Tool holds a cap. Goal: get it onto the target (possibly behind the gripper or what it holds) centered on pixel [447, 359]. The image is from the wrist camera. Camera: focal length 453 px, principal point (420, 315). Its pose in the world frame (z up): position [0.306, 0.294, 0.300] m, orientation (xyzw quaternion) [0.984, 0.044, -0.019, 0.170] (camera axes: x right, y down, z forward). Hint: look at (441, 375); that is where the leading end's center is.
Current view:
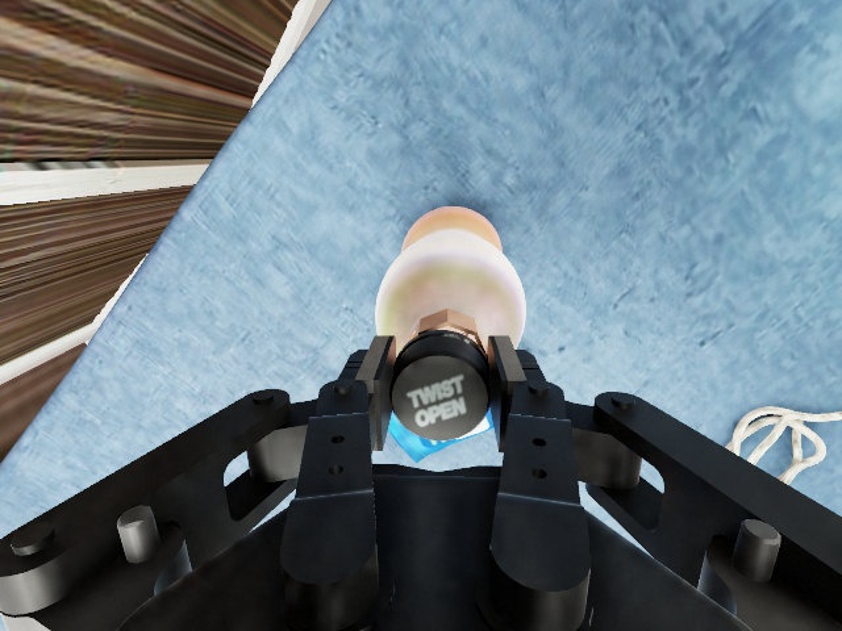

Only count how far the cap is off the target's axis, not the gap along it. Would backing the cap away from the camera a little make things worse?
Yes

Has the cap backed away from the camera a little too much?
Yes

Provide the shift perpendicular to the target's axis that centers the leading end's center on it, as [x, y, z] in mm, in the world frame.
[1.6, 5.1, 0.0]

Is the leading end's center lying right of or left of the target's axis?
left

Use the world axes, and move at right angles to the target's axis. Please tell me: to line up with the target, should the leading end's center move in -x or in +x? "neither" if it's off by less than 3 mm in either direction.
neither

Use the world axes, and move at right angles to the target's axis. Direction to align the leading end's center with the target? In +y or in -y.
+y

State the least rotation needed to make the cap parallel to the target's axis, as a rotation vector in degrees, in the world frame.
[1, 0, 0]

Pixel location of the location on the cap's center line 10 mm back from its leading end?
(441, 388)

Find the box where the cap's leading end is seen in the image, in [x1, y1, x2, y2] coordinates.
[393, 330, 490, 417]

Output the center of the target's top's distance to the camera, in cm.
15.5 cm

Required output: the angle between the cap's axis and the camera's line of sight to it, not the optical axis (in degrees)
26

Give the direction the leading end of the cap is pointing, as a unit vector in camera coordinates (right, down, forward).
[0.06, -0.32, 0.95]

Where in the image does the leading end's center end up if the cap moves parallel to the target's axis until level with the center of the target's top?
(441, 372)
